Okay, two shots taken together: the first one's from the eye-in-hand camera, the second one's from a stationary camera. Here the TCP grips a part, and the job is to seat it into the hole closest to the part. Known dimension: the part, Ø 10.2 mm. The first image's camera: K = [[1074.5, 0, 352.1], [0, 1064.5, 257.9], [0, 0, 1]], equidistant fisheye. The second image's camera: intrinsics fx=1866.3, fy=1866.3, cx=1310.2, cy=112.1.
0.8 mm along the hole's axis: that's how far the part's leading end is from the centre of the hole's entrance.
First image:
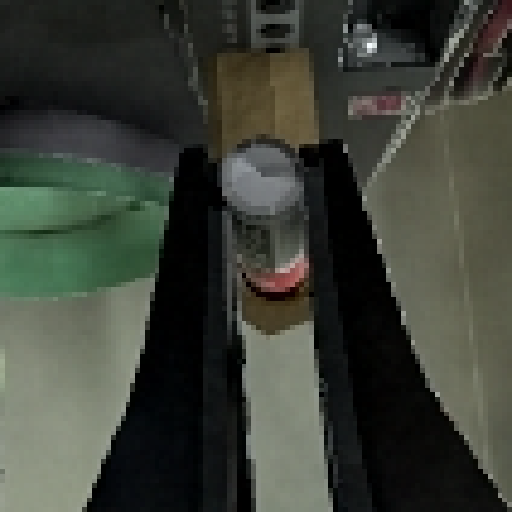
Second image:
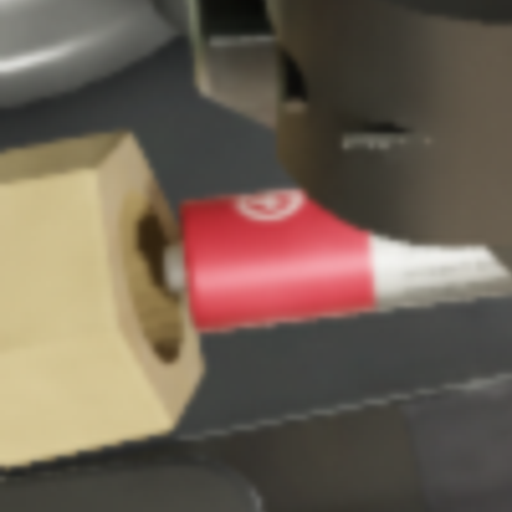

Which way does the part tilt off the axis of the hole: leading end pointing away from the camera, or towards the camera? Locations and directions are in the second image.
Towards
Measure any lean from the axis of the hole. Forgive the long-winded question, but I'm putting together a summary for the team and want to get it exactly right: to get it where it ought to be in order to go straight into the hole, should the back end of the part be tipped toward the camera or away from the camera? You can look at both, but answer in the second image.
Toward
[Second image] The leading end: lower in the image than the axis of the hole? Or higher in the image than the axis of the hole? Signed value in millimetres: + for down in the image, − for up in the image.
-0.3
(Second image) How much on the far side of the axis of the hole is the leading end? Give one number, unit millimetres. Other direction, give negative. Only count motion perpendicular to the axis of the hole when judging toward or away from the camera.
+0.6
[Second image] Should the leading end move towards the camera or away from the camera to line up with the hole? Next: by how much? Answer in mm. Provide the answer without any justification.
Towards, 0.6 mm
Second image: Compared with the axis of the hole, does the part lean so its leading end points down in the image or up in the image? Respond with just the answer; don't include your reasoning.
Up
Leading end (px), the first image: [275, 262]
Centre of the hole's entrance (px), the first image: [278, 264]
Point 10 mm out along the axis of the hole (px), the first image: [279, 264]
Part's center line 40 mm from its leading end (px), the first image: [263, 186]
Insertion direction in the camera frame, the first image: [-0.08, 0.01, 1.00]
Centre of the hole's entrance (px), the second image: [152, 276]
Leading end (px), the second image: [165, 270]
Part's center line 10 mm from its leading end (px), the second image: [313, 253]
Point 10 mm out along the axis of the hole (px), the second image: [296, 247]
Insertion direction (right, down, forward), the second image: [-0.93, 0.20, -0.31]
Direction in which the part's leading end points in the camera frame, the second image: [-0.86, 0.09, -0.51]
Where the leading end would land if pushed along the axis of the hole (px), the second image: [153, 272]
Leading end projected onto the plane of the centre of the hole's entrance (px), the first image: [275, 262]
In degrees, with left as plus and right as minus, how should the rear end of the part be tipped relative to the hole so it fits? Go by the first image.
-2.6°
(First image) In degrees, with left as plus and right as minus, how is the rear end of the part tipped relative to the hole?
+2.6°
